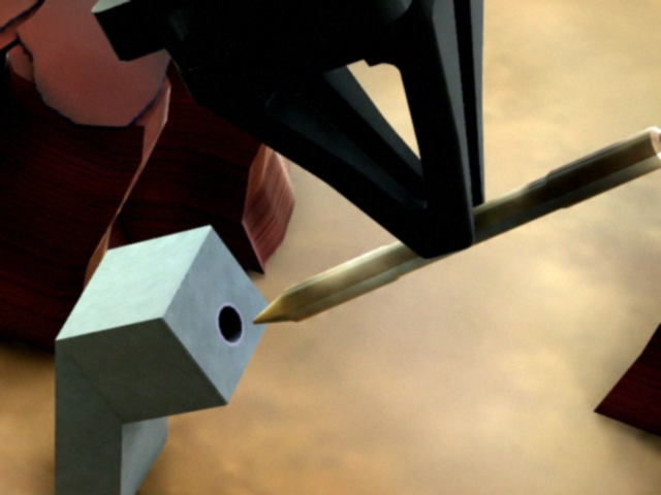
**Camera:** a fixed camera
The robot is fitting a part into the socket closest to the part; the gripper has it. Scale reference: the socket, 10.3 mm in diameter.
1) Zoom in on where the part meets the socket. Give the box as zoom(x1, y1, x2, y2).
zoom(130, 220, 330, 420)
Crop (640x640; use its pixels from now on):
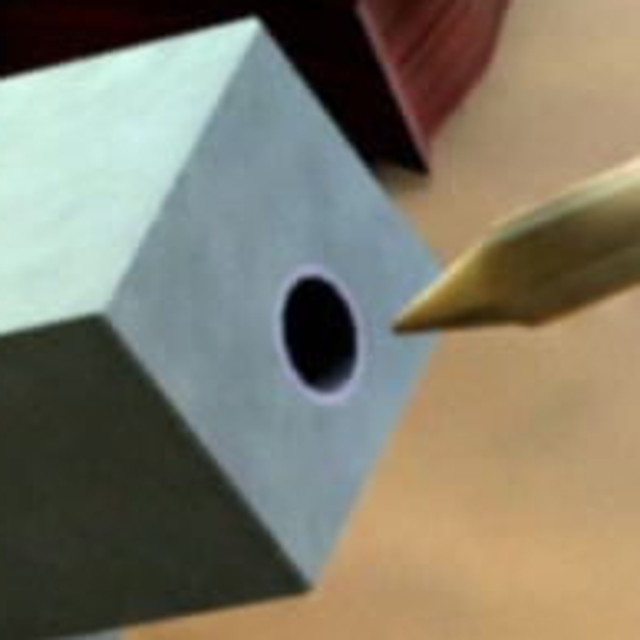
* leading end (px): (395, 328)
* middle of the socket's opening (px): (319, 334)
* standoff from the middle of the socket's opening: 15.2 mm
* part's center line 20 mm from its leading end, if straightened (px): (586, 288)
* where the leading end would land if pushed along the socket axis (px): (254, 358)
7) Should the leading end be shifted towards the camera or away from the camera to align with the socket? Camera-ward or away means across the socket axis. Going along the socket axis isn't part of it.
away
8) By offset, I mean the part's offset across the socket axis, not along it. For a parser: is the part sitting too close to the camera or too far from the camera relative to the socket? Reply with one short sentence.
It is too close to the camera.
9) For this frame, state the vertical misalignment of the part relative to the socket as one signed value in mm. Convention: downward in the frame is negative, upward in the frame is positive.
-0.8 mm
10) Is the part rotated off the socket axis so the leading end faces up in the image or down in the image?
down
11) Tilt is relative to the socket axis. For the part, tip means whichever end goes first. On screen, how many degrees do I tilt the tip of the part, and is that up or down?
9.8°, up
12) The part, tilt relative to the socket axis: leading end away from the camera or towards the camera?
towards
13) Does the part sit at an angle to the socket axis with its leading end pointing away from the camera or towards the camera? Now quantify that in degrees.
towards, 4.3°
